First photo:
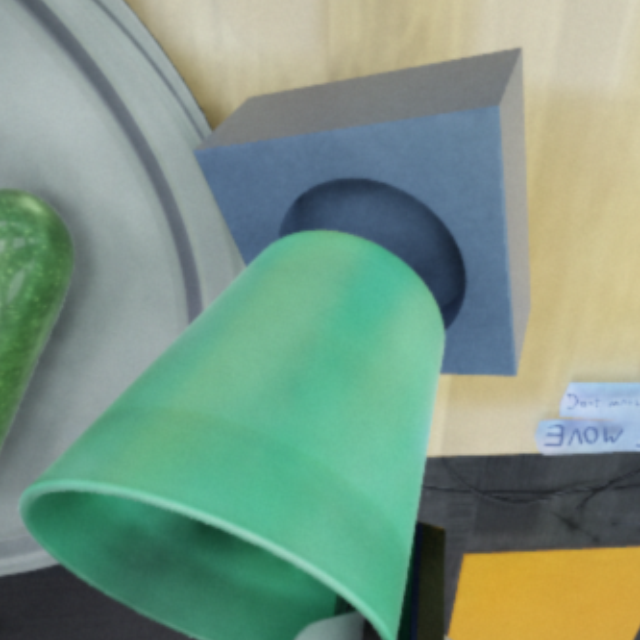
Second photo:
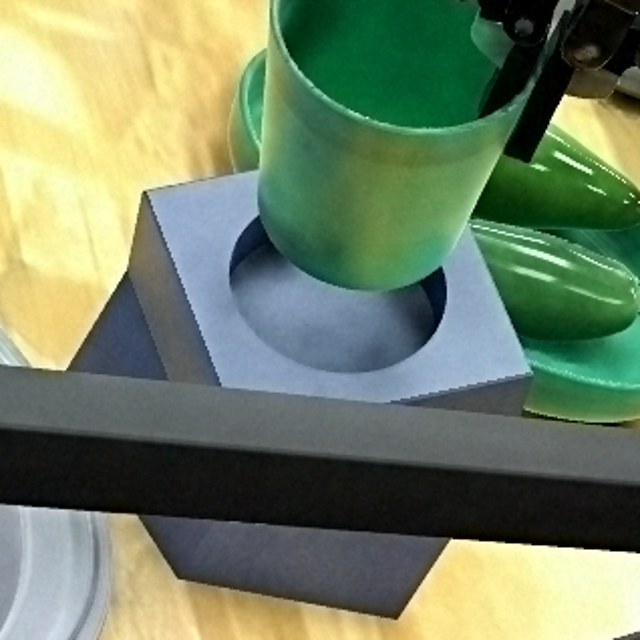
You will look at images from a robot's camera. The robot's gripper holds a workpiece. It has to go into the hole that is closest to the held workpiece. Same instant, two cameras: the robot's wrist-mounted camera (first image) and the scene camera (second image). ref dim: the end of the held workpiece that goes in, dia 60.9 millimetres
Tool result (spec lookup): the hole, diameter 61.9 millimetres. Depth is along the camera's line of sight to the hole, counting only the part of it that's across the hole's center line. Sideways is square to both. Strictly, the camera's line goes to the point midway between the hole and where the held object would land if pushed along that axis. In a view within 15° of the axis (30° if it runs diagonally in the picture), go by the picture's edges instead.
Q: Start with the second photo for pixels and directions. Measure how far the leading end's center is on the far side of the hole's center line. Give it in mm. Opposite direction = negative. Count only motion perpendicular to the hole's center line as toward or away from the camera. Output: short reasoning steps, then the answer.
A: The second photo: leading end at (358, 210), hole at (338, 281)
The first photo: leading end at (345, 321), hole at (369, 275)
Let g be the gap along the axis, d the offset away from the second photo's camera, and s the offset to the right in the second photo
s ≈ 0.5 mm
In the second photo it looks 20.6 mm out along the axis: 0.59 g + 0.81 d = 20.6
In the first photo it looks 14.0 mm out along the axis: 0.64 g - 0.77 d - 0.08 s = 14.0
Solving: g = 28.0 mm, d = 5.0 mm
Answer: 5.0
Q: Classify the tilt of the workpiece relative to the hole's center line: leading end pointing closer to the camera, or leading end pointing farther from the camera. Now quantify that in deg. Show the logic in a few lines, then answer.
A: If it were straight, the workpiece would be seen about 37° from end-on
It's seen about 38° from end-on
Its back end leans 38 - 37 = 1° farther from the camera, so its leading end points closer to the camera
Answer: closer, 1°
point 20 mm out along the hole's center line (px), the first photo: (349, 315)
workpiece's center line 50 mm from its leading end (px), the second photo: (388, 100)
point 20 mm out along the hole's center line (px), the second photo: (349, 240)
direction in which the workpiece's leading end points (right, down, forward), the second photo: [-0.15, 0.60, 0.78]
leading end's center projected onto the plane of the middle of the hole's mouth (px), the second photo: (343, 268)
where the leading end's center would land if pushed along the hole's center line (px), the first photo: (374, 264)
